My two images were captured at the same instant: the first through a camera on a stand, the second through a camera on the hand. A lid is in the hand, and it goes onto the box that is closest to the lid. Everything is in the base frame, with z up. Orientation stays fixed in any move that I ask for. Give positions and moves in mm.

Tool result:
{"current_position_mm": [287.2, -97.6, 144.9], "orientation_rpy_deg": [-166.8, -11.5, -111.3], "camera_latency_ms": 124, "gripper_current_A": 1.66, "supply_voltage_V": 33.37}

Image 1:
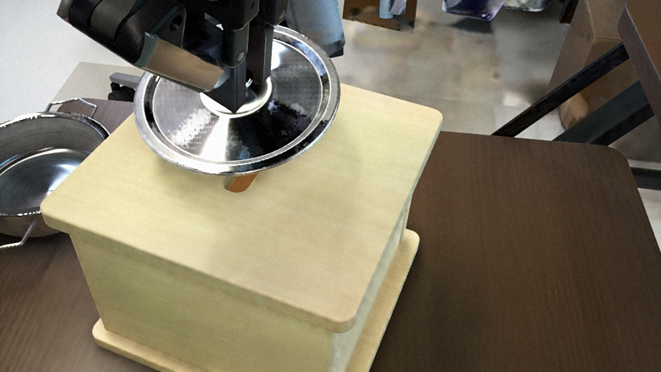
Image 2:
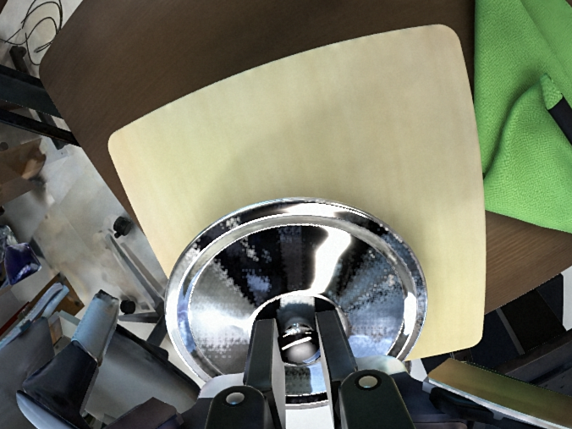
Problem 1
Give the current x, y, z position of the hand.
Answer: [287.2, -97.6, 144.9]
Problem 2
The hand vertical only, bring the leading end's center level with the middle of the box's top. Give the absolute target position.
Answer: [287.2, -97.6, 116.8]
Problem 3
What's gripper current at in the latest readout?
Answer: 1.66 A
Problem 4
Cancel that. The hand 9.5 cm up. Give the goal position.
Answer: [287.2, -97.6, 239.9]
